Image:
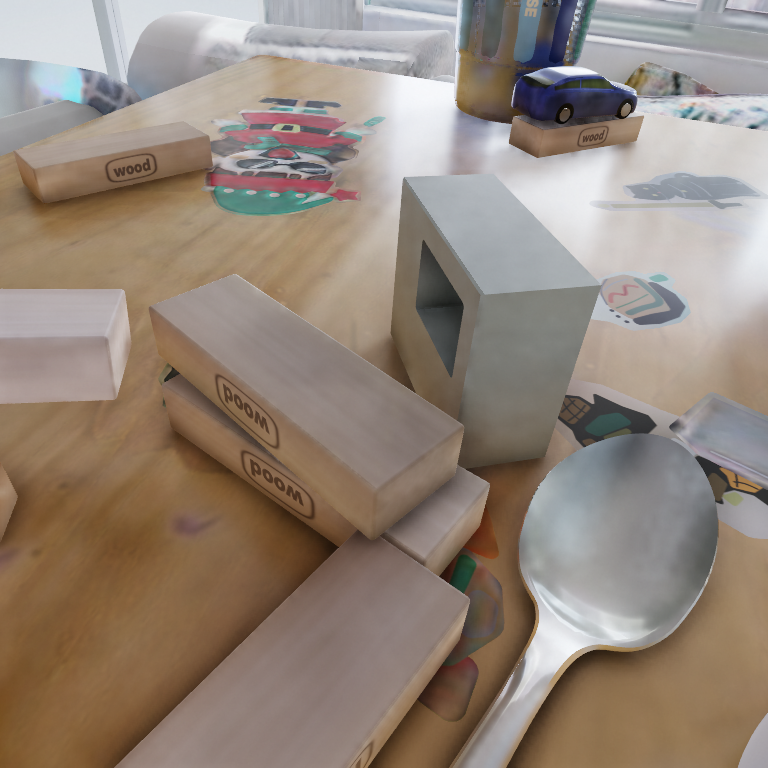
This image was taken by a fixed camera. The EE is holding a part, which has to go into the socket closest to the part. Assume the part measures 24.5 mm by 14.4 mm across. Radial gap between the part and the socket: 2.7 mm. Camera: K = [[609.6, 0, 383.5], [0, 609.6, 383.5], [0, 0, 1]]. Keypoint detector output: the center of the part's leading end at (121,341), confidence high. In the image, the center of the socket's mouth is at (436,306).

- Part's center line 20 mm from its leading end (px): (16,343)
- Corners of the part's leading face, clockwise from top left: (125,288), (132,345), (117,401), (107,337)
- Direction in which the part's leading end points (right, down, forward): [0.97, -0.03, 0.23]
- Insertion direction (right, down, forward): [0.97, -0.11, 0.22]
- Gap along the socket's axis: 70 mm
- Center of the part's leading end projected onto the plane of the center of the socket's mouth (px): (433,314)
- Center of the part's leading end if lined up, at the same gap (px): (117,333)
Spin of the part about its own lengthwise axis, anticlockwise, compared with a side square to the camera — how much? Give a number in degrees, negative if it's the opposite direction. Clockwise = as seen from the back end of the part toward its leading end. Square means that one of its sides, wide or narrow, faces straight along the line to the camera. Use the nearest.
-27
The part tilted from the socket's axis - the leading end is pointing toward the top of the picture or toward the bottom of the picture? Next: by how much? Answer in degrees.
Down, 4°
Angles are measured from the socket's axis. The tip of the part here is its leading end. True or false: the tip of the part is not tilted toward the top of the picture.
True
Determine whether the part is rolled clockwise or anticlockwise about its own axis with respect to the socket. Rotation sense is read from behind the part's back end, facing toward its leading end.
Anticlockwise
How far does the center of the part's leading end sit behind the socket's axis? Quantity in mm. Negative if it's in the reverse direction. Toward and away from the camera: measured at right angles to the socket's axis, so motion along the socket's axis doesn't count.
3
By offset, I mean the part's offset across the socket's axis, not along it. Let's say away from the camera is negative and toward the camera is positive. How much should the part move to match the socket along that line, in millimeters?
+3 mm
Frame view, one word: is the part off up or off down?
down
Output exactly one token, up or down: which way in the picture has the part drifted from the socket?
down
